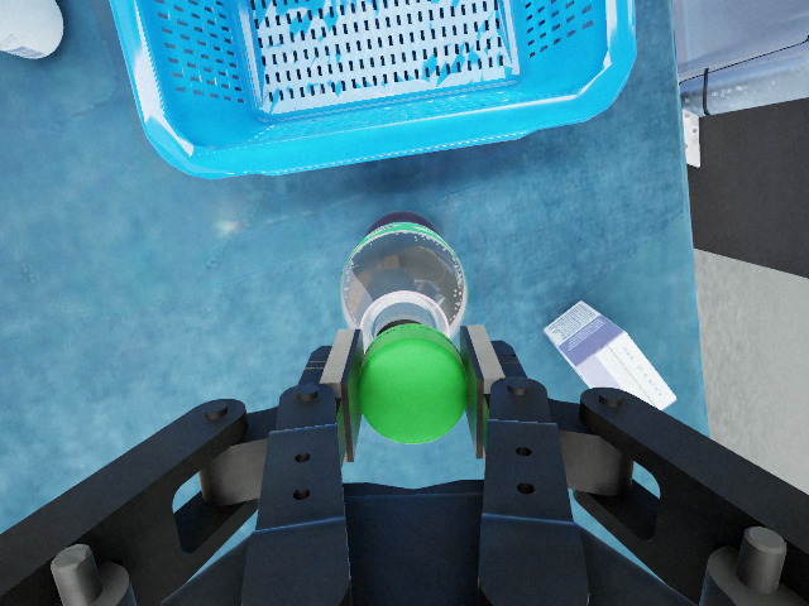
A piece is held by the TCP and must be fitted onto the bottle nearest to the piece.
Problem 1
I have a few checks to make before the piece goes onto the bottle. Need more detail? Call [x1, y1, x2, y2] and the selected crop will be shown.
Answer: [320, 270, 500, 450]
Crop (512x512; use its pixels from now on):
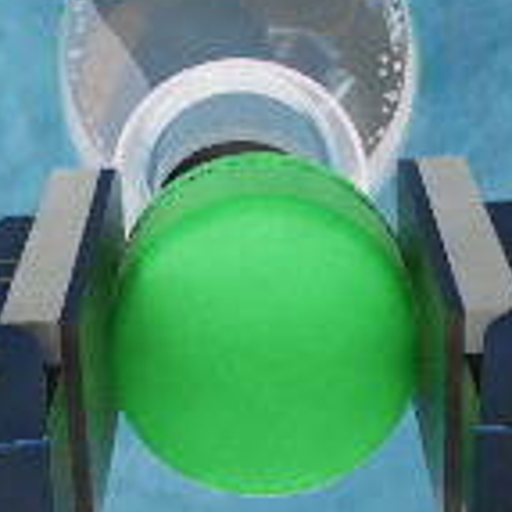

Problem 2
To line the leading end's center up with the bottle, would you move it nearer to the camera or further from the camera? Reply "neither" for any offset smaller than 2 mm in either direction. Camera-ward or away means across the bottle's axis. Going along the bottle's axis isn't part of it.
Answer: neither

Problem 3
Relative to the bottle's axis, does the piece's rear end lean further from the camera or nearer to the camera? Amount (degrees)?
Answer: nearer, 3°

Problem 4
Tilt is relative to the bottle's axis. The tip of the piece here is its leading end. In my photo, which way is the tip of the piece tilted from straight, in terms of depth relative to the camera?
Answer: Away from the camera

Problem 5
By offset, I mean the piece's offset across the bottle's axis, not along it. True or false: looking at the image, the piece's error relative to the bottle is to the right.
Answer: True

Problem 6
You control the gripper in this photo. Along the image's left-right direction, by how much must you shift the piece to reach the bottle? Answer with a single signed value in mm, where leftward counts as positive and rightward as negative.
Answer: +2 mm

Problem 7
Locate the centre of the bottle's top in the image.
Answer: x=240, y=229

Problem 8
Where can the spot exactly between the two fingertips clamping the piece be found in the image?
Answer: x=262, y=272

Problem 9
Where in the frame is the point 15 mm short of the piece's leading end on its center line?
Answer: x=263, y=348

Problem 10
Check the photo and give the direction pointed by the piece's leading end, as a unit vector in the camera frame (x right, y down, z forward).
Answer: [0.00, -0.19, 0.98]

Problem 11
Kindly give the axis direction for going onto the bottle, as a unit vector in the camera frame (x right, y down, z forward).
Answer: [-0.01, -0.25, 0.97]

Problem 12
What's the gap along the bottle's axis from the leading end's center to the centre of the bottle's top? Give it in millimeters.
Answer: 21 mm

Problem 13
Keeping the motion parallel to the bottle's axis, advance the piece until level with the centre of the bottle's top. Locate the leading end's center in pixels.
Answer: x=257, y=227

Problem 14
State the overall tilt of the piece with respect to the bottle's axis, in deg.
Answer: 3°
